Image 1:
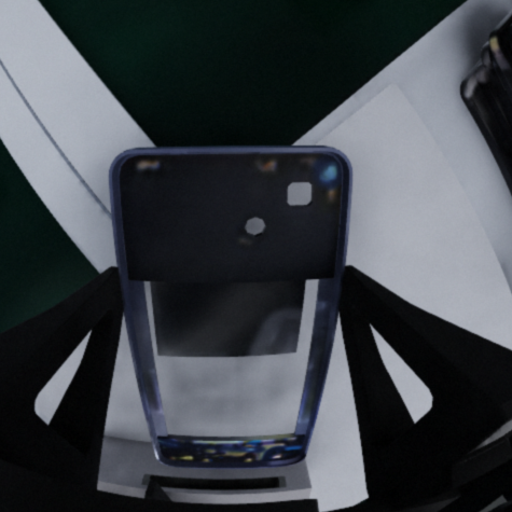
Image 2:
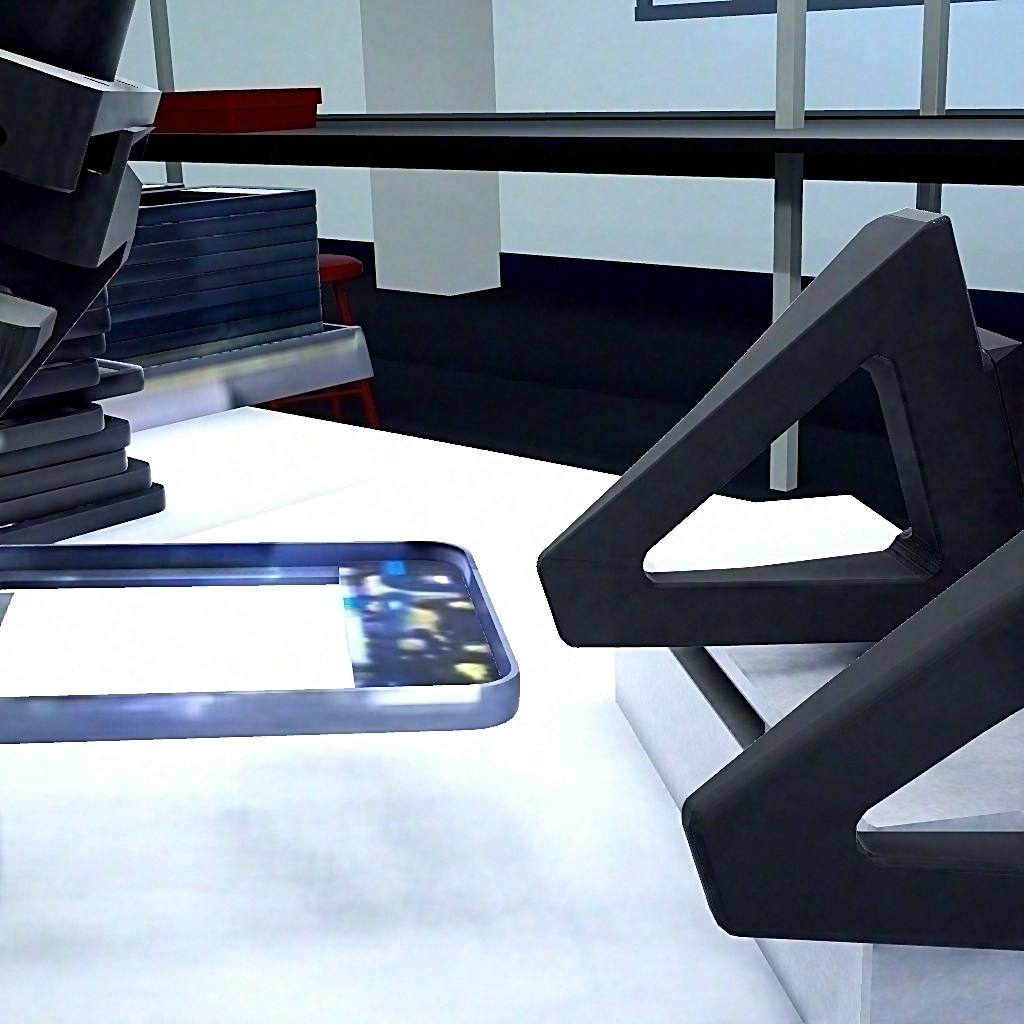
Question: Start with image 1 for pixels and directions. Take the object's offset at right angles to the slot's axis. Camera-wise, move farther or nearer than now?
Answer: Farther
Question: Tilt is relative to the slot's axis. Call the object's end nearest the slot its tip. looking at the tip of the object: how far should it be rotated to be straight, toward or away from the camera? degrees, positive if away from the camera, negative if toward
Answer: -4°
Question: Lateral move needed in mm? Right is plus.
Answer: -10.7 mm
